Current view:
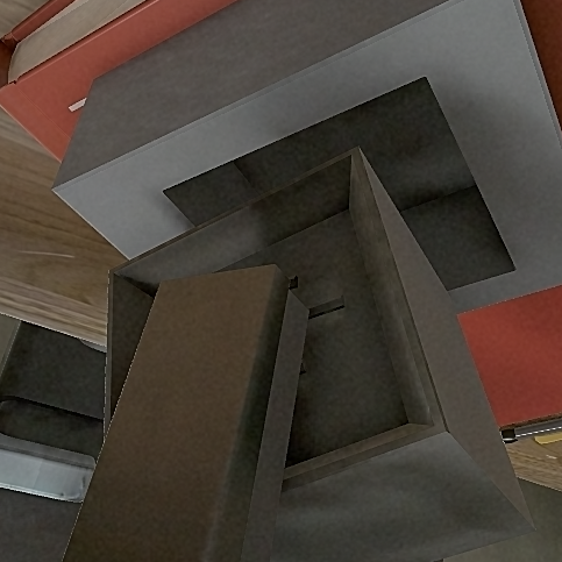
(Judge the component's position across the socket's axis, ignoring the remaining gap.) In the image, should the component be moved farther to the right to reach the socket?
Yes
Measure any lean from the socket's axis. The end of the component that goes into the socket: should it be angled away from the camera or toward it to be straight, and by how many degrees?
Away from the camera, 1.6°
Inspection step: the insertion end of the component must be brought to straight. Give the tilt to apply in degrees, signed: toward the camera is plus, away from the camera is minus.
-1.6°
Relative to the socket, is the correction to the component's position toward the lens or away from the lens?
Toward the lens
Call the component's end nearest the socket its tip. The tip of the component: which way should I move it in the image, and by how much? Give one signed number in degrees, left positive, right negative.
-10.2°
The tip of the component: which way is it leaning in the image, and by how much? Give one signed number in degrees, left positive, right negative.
10.2°
